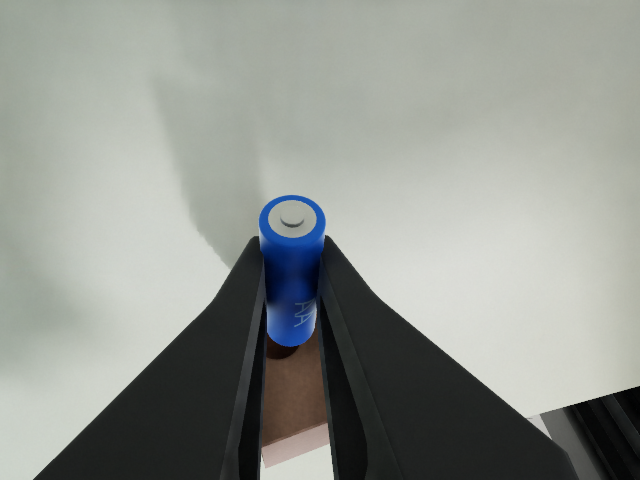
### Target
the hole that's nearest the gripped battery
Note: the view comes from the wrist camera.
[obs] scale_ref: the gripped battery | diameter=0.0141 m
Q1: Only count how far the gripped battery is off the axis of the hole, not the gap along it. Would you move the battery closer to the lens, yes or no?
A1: No
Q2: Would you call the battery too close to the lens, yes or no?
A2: Yes
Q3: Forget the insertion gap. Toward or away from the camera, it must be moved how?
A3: Away from the camera
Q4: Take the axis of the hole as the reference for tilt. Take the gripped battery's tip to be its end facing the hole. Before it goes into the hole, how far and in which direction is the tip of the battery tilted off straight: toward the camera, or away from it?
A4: 2° toward the camera
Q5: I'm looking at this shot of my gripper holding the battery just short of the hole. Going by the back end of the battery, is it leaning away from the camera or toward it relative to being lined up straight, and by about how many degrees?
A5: Away from the camera, 2°
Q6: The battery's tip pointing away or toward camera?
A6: toward
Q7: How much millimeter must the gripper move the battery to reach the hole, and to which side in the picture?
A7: 4 mm to the left
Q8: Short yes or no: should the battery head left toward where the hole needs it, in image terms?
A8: Yes
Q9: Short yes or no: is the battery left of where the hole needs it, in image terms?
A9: No
